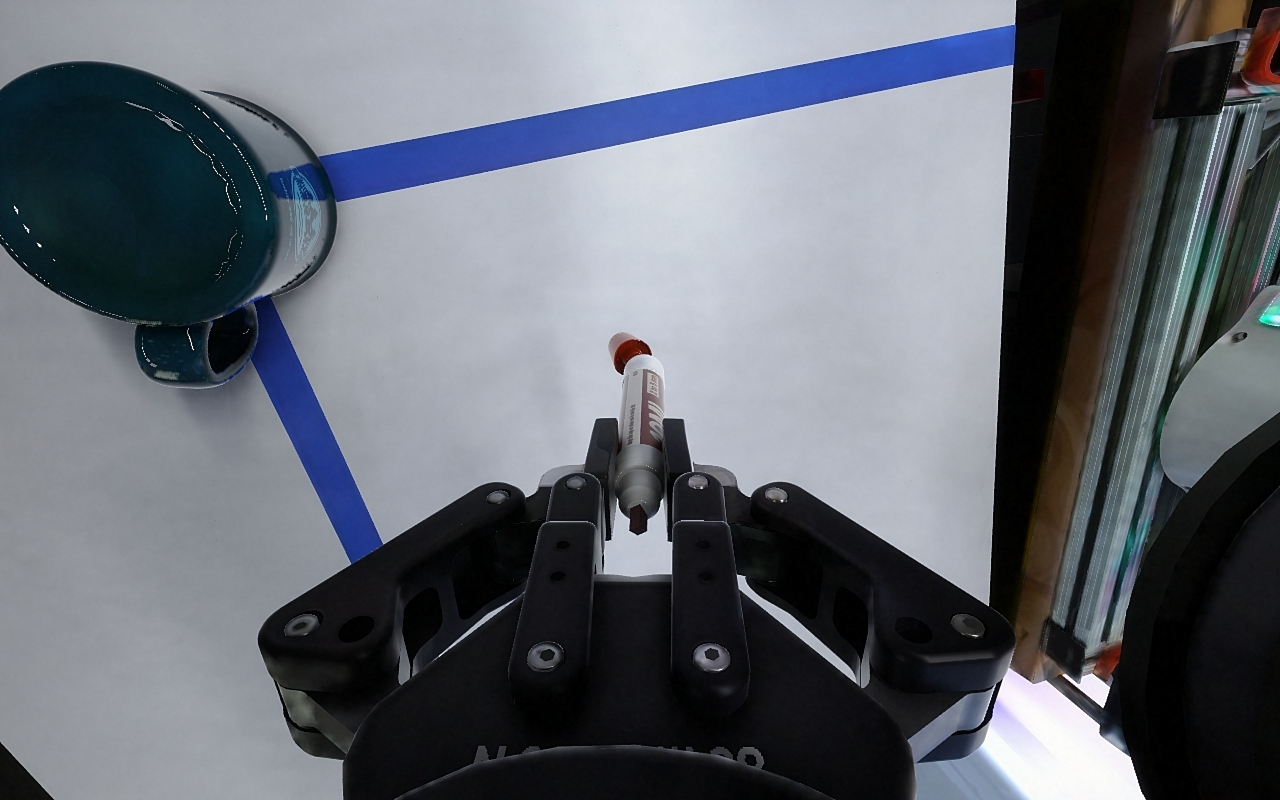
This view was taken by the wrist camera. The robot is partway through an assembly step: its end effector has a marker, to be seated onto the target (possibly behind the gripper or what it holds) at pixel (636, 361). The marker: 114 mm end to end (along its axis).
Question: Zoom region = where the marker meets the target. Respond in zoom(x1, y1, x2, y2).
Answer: zoom(600, 310, 700, 410)
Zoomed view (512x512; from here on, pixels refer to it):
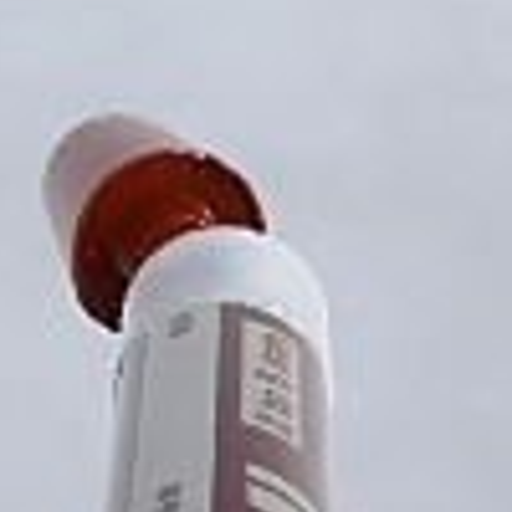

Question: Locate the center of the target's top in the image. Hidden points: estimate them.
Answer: (185, 263)

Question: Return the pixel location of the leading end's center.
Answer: (225, 322)

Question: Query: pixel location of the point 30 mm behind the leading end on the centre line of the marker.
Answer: (220, 465)

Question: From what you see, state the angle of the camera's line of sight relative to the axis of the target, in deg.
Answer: 21°

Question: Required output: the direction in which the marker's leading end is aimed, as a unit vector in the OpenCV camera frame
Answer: [0.02, -0.41, 0.91]

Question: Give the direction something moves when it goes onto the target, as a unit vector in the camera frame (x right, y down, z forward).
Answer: [-0.25, -0.33, 0.91]

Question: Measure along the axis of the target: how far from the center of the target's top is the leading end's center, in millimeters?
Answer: 9.1 mm

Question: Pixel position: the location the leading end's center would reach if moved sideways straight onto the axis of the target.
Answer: (211, 292)

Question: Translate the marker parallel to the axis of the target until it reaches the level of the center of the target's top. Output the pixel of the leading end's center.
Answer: (198, 293)

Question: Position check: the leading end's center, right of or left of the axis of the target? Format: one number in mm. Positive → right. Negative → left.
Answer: 1.2

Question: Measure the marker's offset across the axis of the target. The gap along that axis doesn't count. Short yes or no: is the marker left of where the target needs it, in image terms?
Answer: No

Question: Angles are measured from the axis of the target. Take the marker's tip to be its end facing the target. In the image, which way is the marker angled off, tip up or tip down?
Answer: Tip up

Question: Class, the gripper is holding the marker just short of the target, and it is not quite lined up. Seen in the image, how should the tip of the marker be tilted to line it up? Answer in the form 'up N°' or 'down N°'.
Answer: down 4°

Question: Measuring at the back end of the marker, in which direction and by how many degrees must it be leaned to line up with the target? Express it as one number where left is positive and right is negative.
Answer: -16°

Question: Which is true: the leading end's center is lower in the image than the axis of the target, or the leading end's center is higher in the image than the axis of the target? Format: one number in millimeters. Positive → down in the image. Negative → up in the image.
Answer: 2.8

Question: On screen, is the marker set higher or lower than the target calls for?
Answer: lower
